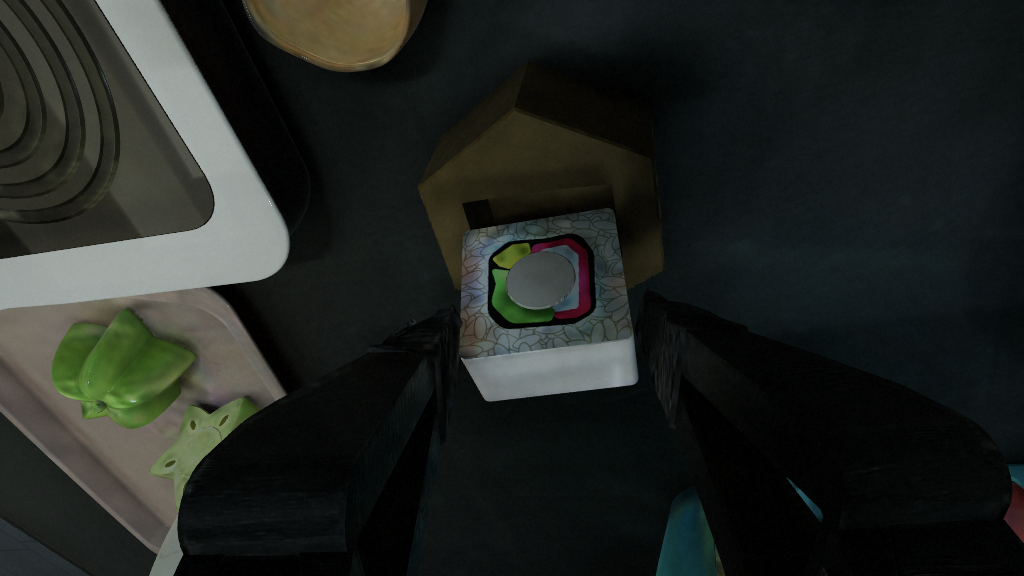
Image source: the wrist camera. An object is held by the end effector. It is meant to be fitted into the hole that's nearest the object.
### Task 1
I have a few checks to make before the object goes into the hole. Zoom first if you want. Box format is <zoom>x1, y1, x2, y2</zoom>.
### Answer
<zoom>410, 120, 730, 440</zoom>
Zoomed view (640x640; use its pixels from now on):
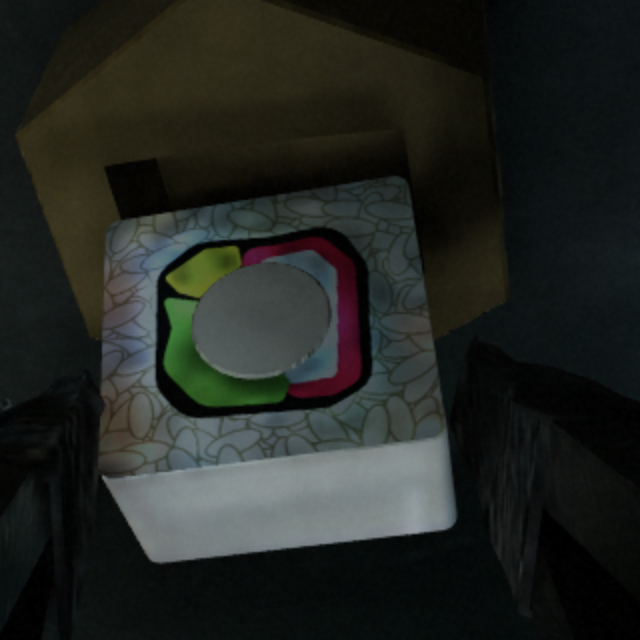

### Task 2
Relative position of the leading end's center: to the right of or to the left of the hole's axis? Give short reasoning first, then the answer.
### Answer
Leading end at (268, 252), hole at (266, 221)
Gap along the axis ≈ 6.4 mm
Pushed straight in, it lands at (273, 223)
Its miss has a component of 7.0 px to the right
Scale that way ≈ 7.64 px/mm
Offset = 7.0 / 7.64 = 0.9 mm
Answer: right

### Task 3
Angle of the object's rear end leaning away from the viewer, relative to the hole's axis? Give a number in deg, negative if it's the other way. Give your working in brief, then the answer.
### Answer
Leading end at (268, 252)
30 mm back along its center line: (282, 456)
If it were straight, that would be at (241, 417)
The difference has a component of 39.9 px away from the viewer
At about 6.3 px/mm, that's 39.9 / 6.3 = 6.3 mm
Its rear end leans asin(6.3 / 30) = 12° that way, so its leading end points toward the viewer
Answer: +12

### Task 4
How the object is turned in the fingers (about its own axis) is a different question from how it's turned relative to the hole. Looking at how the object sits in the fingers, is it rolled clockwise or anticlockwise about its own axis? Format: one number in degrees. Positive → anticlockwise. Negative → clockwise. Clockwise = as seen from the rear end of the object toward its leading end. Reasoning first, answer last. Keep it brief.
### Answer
Across its leading end, its midline runs from (128, 274) to (414, 230)
Square in the fingers, that would run from (123, 256) to (413, 248)
So it's rolled about 11° anticlockwise
Answer: +11

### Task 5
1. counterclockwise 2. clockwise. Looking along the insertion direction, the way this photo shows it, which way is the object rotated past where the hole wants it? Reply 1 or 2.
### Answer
2

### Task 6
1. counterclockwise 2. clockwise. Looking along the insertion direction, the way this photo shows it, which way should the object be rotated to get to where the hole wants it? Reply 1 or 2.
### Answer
1

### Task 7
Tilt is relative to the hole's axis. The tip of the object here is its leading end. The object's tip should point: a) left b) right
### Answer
b

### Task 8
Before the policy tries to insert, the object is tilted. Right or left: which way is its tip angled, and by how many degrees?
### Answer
Left, 10 degrees
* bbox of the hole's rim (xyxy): [102, 125, 425, 303]
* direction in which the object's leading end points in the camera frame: [-0.02, -0.81, 0.59]
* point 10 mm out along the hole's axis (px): (258, 267)
